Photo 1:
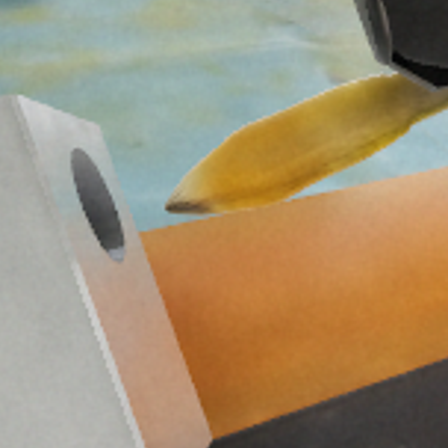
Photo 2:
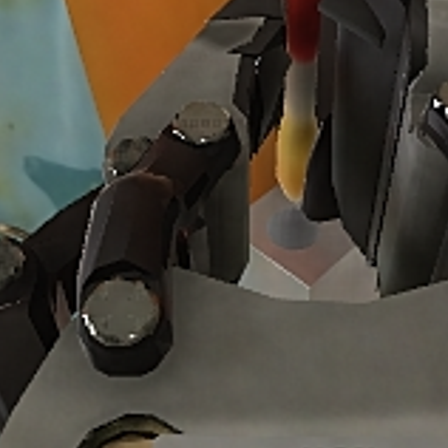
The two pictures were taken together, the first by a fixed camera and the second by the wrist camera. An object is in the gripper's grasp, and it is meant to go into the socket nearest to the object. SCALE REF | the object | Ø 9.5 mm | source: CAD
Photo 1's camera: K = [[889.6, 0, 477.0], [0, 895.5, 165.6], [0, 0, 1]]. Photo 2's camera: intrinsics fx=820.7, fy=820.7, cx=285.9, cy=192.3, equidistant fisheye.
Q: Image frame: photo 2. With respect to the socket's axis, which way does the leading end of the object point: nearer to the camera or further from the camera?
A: further

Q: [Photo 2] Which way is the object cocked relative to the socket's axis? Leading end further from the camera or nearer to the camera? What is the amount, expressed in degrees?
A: 6° further

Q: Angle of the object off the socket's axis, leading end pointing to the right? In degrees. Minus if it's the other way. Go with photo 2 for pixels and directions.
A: -1

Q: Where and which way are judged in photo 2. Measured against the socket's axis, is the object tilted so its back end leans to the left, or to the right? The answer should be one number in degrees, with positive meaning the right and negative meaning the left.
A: 1

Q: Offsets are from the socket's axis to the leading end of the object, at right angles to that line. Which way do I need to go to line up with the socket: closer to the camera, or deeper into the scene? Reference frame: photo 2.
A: Closer to the camera.

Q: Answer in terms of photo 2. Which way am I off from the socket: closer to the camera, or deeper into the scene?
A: Deeper into the scene.
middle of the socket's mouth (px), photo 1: (99, 205)
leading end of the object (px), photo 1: (163, 210)
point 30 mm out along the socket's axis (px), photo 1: (356, 114)
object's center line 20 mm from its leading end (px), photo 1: (324, 137)
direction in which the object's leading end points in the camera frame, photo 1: [-0.91, 0.42, -0.08]
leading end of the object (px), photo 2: (295, 202)
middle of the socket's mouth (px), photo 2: (293, 228)
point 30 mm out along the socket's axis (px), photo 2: (297, 138)
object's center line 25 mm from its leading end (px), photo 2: (299, 133)
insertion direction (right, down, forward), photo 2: [-0.02, 0.69, 0.73]
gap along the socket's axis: 5.8 mm
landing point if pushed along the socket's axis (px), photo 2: (294, 218)
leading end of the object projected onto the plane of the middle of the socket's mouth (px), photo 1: (112, 228)
